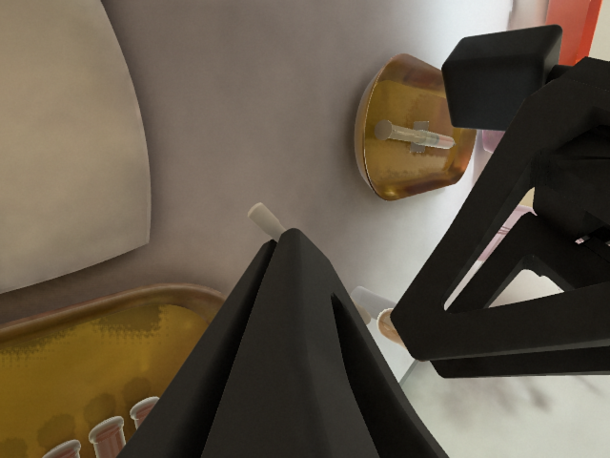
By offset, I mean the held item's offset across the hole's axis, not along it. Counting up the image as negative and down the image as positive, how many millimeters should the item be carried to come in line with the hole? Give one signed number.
-1 mm
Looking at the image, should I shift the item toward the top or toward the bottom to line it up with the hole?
Shift it toward the top of the image.
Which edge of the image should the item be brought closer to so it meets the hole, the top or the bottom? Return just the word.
top
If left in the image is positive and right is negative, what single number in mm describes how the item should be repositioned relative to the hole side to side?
-4 mm
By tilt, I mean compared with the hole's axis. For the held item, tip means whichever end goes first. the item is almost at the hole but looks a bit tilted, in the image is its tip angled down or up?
its tip is angled down.
